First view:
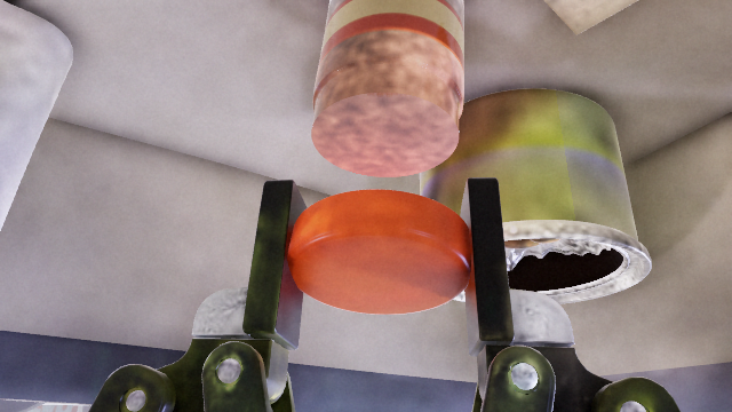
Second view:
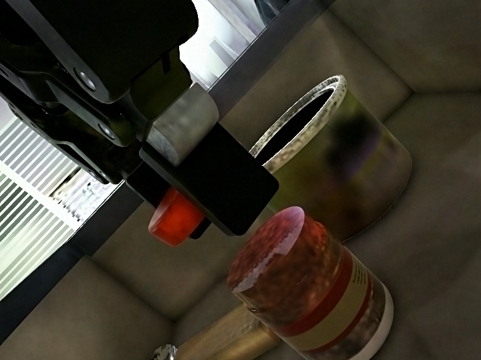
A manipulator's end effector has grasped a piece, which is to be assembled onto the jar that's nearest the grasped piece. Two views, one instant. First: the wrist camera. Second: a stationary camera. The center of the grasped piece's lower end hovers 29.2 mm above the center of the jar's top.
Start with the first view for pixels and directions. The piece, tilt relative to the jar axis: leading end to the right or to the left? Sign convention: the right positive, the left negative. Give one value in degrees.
0

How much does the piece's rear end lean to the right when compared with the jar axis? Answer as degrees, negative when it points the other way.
0

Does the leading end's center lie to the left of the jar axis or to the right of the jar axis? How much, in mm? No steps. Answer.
0.3 mm right

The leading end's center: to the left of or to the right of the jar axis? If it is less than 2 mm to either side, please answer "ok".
ok

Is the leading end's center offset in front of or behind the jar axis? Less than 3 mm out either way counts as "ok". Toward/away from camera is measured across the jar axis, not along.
ok

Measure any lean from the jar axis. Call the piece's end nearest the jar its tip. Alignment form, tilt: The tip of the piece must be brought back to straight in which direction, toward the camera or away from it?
The tip must be brought back 9° toward the camera.

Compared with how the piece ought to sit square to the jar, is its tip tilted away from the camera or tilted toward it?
Away from the camera

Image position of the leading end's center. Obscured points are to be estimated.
(380, 242)

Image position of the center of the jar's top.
(384, 140)

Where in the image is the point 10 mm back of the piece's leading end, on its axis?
(378, 279)

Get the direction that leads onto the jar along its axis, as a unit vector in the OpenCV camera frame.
[0.05, -0.90, 0.44]

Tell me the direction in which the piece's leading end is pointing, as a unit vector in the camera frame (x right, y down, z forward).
[0.06, -0.82, 0.58]

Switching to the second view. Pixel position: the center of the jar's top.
(263, 246)

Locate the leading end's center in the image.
(206, 193)

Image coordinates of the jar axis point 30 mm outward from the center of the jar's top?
(204, 193)

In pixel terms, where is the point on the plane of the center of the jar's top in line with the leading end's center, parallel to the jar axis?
(263, 246)

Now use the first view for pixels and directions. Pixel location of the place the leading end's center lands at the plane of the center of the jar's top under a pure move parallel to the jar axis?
(385, 141)
